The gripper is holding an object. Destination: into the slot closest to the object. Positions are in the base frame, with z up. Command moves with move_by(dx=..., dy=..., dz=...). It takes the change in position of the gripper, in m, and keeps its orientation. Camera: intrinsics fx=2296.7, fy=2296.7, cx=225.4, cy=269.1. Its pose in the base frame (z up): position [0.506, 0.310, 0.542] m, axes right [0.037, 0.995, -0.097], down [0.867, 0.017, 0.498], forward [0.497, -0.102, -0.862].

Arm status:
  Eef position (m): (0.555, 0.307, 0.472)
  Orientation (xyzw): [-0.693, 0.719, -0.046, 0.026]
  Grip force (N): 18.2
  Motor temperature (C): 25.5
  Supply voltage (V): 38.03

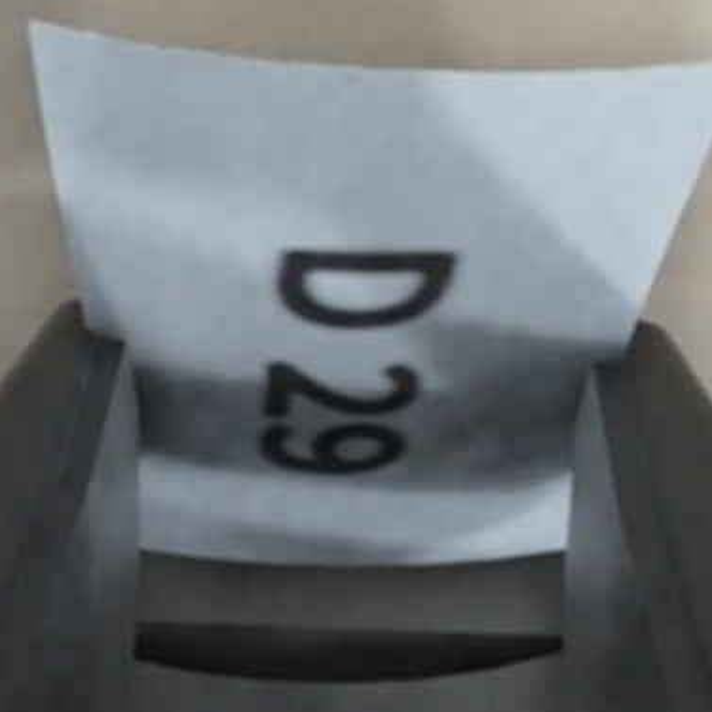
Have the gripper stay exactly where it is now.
move_by(dx=0.000, dy=0.000, dz=0.000)
